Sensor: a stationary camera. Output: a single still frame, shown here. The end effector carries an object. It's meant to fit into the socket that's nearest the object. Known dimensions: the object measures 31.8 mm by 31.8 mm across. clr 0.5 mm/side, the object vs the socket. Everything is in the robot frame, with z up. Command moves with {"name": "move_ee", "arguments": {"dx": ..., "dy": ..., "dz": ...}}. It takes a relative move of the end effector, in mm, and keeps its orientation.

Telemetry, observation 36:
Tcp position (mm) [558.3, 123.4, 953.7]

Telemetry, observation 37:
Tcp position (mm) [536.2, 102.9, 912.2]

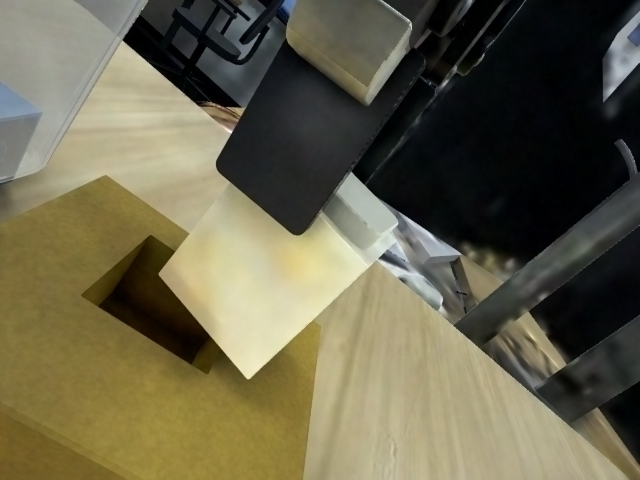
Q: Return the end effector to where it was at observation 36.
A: {"name": "move_ee", "arguments": {"dx": 22.1, "dy": 20.5, "dz": 41.5}}
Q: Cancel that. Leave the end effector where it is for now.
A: {"name": "move_ee", "arguments": {"dx": 0.0, "dy": 0.0, "dz": 0.0}}
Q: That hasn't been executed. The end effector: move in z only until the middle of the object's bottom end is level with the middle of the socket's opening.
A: {"name": "move_ee", "arguments": {"dx": 0.0, "dy": 0.0, "dz": -8.8}}
